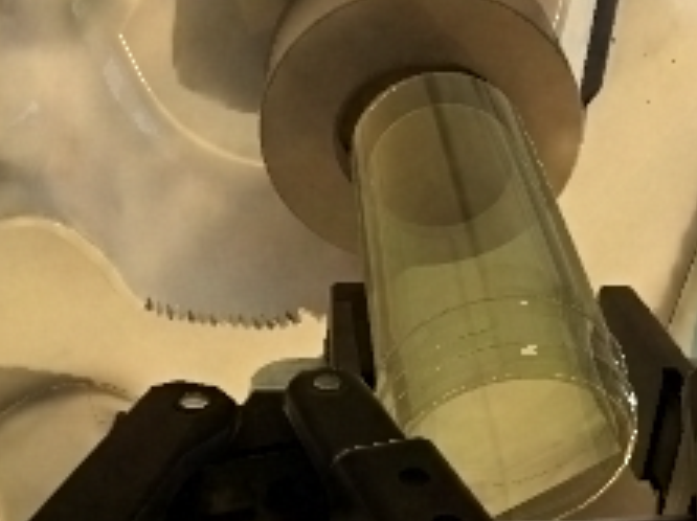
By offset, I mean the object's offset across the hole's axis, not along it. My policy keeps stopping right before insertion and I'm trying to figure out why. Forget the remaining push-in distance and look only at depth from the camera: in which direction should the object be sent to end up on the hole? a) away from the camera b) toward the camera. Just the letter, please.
b

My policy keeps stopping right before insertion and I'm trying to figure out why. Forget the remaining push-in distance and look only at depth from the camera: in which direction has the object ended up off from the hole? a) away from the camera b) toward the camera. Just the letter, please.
a

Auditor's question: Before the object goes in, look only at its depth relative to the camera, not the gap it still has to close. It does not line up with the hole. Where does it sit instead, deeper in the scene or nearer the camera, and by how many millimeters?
Deeper in the scene, 1.4 mm

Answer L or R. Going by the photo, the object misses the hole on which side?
R

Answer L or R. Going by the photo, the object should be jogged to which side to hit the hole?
L

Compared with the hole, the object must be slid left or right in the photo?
Left

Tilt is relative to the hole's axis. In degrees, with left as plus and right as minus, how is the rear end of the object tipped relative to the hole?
-4°

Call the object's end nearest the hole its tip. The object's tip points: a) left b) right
a

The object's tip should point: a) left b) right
b
